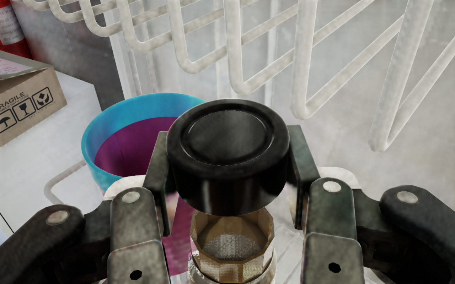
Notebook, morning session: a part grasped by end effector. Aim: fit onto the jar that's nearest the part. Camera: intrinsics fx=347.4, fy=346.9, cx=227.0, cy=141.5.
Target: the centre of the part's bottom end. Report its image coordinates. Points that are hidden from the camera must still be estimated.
(230, 170)
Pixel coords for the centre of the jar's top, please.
(231, 225)
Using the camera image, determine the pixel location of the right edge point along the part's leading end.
(287, 168)
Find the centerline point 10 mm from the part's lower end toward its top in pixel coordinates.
(228, 152)
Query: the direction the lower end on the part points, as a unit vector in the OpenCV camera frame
[0.07, 0.74, 0.67]
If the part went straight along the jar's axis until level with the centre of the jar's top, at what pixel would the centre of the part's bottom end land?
(230, 222)
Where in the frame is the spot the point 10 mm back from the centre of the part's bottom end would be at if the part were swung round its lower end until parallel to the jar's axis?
(230, 151)
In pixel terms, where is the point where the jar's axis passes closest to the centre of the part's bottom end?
(231, 173)
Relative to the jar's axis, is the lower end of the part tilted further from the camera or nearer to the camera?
further
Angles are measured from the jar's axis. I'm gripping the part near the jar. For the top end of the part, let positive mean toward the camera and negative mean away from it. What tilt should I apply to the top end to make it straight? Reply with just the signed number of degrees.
-2
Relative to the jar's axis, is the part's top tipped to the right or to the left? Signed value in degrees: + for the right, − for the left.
-3
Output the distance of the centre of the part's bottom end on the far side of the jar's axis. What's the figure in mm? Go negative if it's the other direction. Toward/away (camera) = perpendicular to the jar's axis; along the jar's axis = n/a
2
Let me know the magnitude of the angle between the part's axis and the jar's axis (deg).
4
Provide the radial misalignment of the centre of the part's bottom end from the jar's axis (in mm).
2
